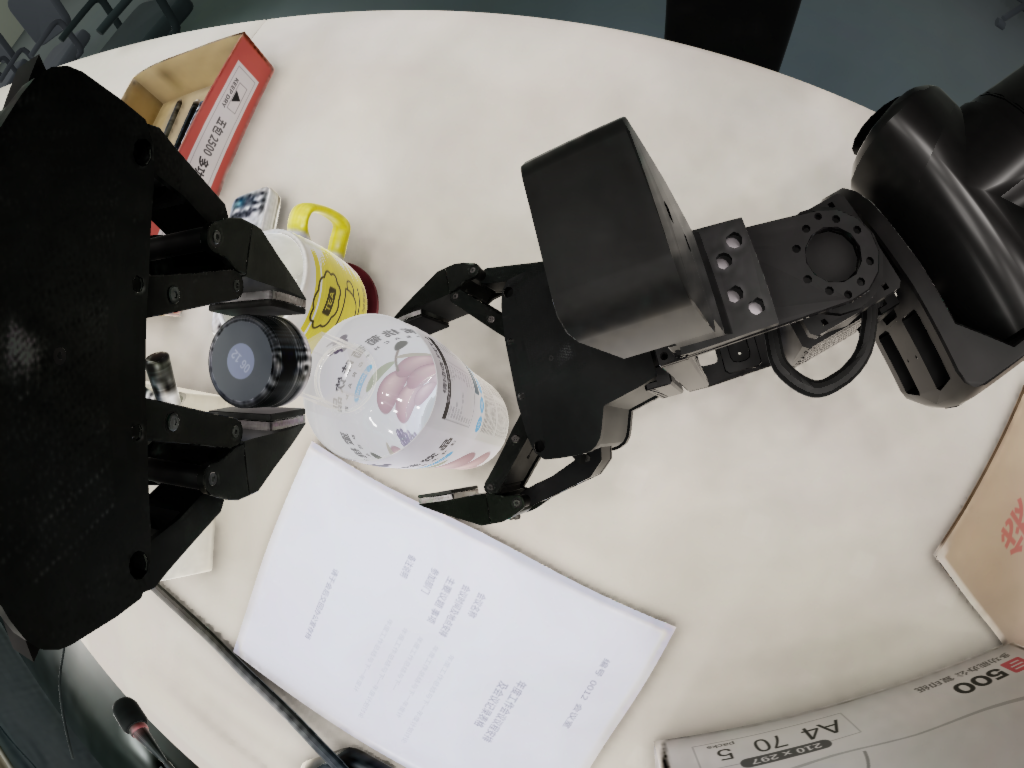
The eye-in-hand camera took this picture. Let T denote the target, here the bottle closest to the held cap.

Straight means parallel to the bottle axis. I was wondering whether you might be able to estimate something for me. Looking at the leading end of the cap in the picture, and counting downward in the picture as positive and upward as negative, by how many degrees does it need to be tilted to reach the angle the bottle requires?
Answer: +10°

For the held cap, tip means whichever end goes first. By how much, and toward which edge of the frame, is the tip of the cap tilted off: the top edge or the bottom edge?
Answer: 10° toward the top edge

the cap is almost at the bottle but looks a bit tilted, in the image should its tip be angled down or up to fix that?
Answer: its tip should be angled down.

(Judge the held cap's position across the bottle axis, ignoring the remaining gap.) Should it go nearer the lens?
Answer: Yes

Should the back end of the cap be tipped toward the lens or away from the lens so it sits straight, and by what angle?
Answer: Away from the lens, 8°

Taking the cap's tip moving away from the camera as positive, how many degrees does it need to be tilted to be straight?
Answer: -8°

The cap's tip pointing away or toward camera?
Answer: away
